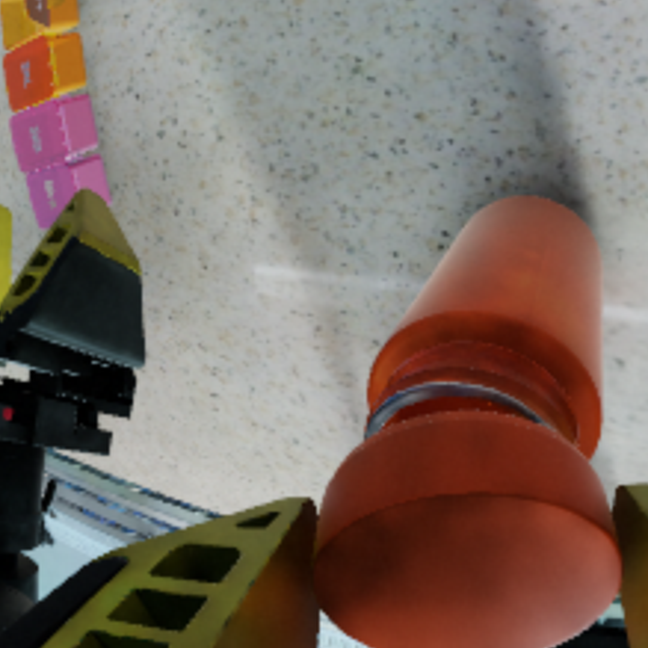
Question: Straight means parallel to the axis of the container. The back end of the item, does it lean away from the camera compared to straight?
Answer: No
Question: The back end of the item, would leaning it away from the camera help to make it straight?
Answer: Yes
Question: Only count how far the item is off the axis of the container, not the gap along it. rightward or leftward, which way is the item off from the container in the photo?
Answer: rightward
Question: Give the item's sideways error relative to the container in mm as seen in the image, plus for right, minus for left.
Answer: +2.4 mm
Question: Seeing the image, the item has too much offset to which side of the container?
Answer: The right
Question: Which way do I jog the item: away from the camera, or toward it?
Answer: toward
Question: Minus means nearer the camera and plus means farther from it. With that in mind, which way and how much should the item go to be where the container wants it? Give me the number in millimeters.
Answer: -1.8 mm
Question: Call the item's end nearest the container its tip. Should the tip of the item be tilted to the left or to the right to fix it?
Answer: The tip should be tilted to the right.
